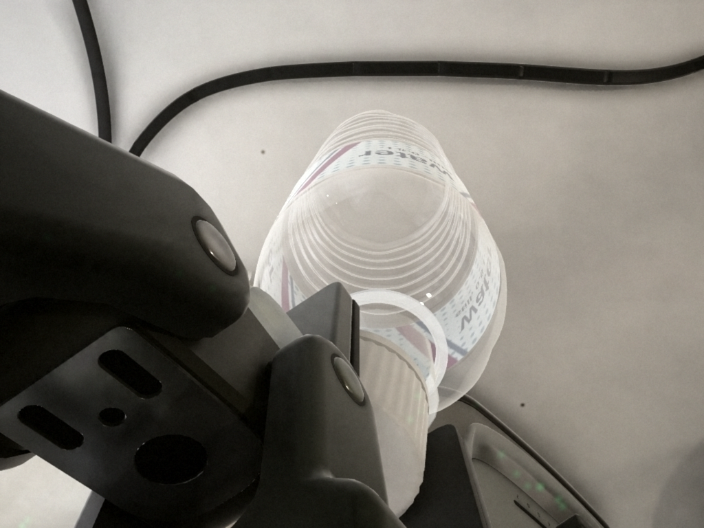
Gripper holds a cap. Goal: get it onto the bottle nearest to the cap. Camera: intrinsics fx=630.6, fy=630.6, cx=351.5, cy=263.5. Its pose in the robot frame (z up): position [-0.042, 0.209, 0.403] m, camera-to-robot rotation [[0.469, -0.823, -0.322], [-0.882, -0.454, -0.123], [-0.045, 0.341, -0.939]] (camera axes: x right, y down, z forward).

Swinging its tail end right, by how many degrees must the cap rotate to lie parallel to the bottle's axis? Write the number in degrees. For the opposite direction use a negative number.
6
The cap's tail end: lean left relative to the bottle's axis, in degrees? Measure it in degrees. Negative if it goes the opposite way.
6
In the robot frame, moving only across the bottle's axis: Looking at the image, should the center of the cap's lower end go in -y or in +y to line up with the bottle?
-y
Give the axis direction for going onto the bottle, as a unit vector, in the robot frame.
[0.00, 0.00, -1.00]
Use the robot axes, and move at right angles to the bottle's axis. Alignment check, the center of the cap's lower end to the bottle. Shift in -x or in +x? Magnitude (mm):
+x, 0.1 mm
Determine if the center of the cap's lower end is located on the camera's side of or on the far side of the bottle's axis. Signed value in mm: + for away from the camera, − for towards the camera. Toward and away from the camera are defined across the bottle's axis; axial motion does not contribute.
-2.2
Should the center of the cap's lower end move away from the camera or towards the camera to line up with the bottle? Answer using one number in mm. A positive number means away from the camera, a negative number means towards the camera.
2.2
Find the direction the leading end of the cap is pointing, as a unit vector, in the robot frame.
[0.06, -0.08, -0.99]
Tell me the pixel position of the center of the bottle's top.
[376, 400]
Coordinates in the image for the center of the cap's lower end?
[349, 399]
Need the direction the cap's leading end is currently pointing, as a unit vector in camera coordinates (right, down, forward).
[0.14, -0.35, 0.93]
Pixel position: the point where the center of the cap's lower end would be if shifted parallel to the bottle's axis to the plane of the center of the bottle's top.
[350, 387]
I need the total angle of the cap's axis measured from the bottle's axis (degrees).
6°
